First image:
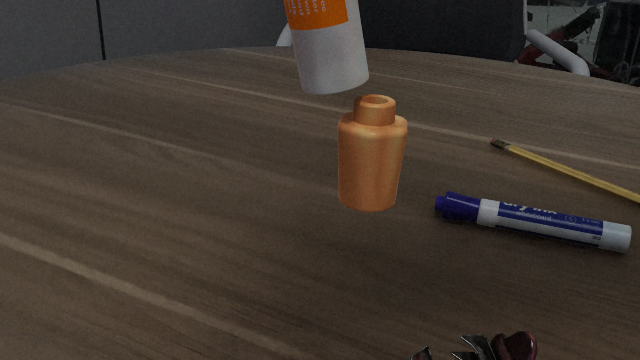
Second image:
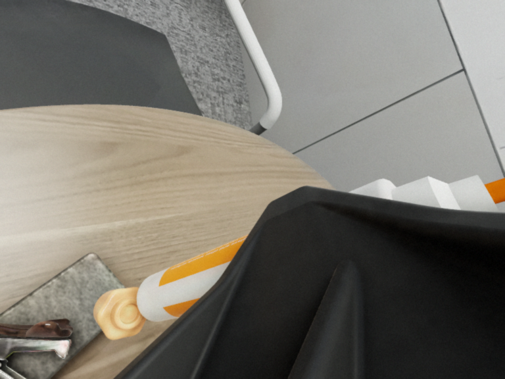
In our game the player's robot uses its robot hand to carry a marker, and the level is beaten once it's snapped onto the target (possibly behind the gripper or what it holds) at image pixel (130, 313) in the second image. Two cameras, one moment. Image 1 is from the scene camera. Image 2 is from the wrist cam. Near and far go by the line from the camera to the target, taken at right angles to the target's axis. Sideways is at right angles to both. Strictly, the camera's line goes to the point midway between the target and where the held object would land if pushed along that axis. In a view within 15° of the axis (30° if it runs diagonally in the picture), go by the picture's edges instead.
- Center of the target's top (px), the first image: (375, 99)
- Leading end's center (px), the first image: (335, 82)
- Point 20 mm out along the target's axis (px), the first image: (381, 20)
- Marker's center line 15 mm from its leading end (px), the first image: (325, 25)
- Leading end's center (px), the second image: (158, 296)
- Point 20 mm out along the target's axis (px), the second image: (147, 319)
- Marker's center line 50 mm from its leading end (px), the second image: (247, 269)
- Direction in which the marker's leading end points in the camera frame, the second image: [-0.71, 0.39, 0.58]
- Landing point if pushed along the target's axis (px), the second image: (155, 296)
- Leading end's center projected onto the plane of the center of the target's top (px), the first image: (334, 95)
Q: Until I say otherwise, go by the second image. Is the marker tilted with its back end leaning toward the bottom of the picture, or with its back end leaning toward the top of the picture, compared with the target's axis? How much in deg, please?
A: Up, 12°
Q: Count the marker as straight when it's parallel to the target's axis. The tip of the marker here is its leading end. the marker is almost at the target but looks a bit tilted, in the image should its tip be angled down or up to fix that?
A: its tip should be angled up.
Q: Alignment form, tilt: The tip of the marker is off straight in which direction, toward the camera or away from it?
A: The tip is off straight by 5° toward the camera.
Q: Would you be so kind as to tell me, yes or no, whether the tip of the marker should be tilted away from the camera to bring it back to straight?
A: Yes
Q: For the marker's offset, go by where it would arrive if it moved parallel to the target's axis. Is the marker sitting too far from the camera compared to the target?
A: Yes
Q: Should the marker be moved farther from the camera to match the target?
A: No
